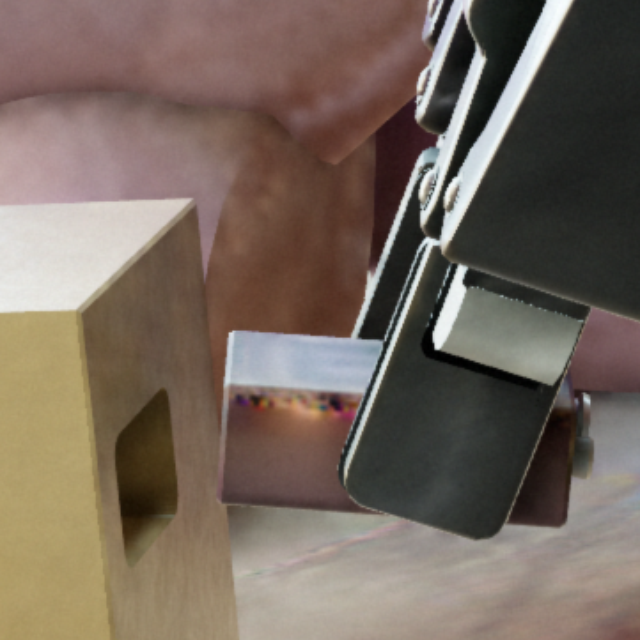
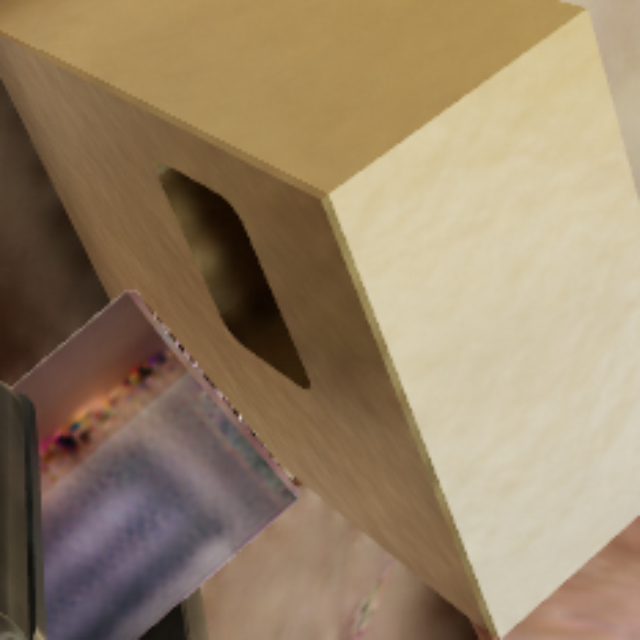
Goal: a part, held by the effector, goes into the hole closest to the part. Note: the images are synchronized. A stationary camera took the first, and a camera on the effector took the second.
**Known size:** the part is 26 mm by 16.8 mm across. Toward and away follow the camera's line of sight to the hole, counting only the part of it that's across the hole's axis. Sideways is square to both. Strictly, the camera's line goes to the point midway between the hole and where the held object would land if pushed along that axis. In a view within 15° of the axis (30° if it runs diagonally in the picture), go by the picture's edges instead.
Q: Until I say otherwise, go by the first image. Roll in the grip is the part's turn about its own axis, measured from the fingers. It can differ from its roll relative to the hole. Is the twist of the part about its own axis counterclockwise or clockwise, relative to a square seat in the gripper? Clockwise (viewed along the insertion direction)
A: Clockwise
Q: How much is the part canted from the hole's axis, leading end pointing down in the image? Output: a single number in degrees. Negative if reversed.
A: -5
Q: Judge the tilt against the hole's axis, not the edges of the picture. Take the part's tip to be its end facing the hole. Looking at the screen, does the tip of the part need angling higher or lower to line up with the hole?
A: Lower
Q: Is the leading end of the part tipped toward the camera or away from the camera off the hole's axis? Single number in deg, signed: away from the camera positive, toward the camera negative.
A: -14
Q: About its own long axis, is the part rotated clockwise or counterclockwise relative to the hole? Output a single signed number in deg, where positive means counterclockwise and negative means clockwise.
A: +3
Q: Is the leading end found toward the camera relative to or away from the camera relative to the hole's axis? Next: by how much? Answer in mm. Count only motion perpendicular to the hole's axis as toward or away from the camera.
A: Away, 4.5 mm
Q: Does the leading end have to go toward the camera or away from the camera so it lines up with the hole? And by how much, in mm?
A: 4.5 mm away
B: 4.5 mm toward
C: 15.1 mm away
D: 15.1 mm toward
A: B
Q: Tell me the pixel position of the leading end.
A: (222, 415)
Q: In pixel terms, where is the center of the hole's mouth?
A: (147, 476)
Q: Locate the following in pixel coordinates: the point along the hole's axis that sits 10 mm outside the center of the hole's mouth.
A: (221, 475)
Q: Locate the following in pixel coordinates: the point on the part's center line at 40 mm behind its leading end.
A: (528, 437)
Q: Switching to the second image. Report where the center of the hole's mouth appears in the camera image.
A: (231, 275)
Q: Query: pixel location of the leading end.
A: (216, 389)
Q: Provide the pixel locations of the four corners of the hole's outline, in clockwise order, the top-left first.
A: (147, 153), (234, 202), (317, 399), (229, 336)
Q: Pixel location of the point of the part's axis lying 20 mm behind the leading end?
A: (72, 513)
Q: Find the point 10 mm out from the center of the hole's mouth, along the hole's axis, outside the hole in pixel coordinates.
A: (160, 326)
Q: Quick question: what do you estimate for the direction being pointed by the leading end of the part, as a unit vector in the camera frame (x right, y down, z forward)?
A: [0.77, -0.64, 0.08]
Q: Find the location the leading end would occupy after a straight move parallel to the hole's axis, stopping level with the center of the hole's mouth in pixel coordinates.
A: (282, 340)
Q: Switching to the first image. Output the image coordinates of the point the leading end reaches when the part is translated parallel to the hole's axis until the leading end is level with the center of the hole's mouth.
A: (155, 417)
